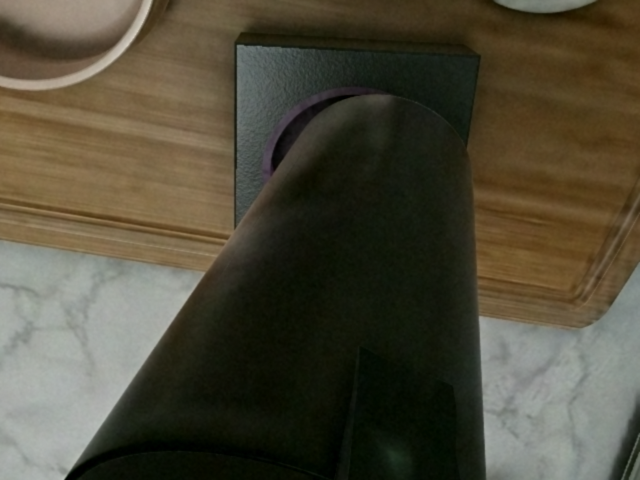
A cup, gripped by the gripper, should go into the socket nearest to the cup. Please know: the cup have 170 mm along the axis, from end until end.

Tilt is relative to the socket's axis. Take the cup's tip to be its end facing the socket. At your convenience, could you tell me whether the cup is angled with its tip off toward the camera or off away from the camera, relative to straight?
Toward
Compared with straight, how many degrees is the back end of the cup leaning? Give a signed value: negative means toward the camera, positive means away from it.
+7°
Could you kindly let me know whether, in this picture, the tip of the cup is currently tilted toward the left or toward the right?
The tip is tilted toward the right.
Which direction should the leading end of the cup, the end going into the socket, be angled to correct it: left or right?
left
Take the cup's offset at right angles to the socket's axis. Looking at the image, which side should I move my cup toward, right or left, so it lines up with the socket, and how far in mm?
Left, 12.3 mm
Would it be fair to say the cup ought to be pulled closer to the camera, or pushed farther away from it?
pushed
